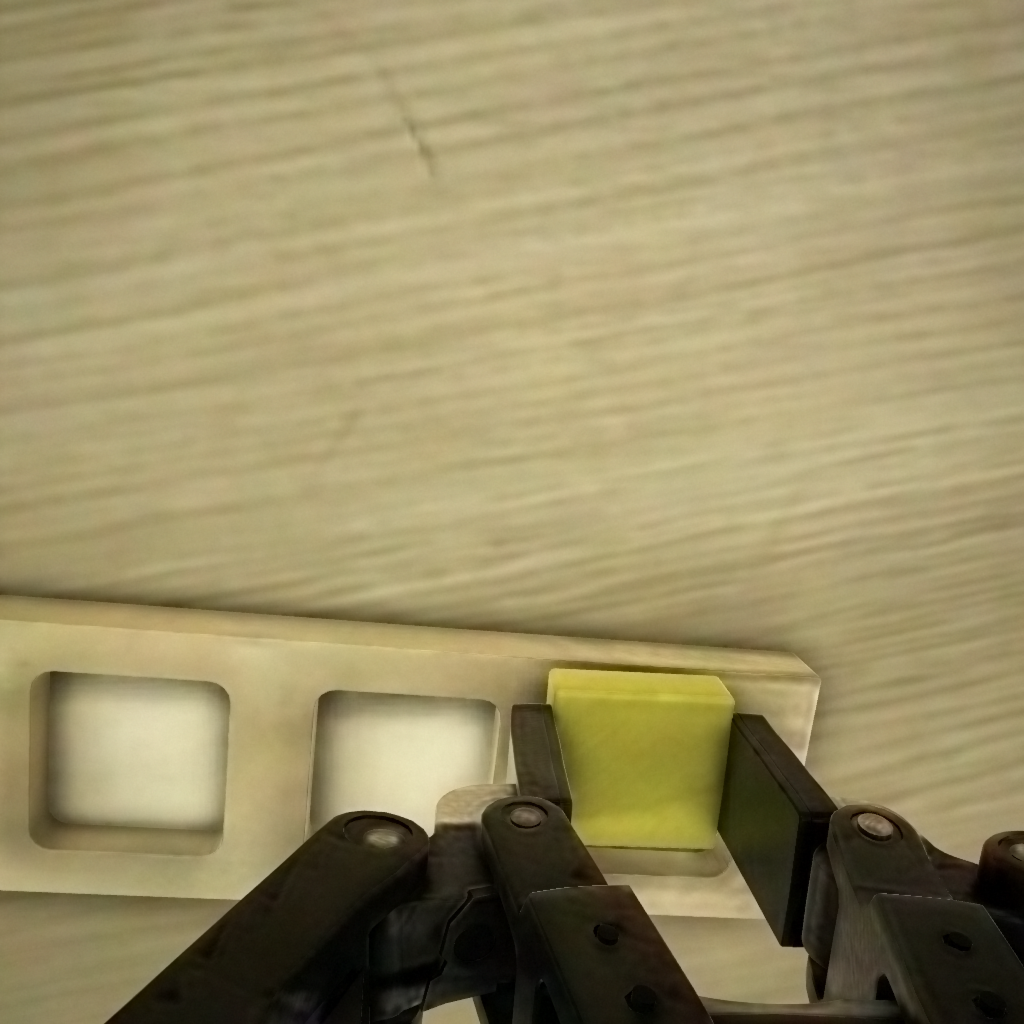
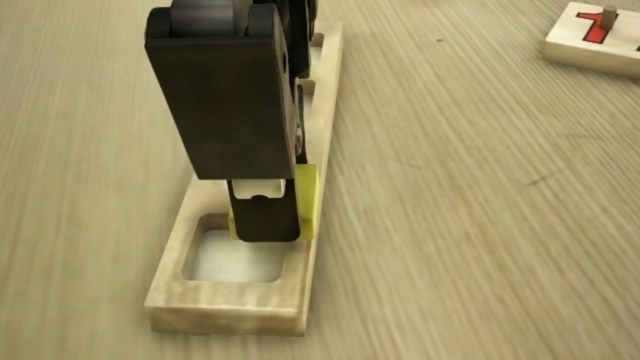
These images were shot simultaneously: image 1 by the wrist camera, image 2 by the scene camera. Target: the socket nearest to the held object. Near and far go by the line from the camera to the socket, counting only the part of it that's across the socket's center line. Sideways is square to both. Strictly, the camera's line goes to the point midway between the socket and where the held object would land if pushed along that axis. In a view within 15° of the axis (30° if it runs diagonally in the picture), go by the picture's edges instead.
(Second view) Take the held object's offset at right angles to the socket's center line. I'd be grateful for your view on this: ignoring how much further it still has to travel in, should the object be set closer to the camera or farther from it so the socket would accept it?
closer

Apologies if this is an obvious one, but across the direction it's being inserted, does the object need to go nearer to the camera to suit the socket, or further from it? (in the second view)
nearer

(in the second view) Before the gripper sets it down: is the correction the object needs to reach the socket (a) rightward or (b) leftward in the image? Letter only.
b

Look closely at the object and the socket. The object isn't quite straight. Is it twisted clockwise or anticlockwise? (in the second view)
anticlockwise

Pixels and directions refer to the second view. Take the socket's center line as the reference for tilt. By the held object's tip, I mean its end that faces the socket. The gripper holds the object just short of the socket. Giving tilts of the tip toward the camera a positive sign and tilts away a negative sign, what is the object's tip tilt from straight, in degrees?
+1.9°
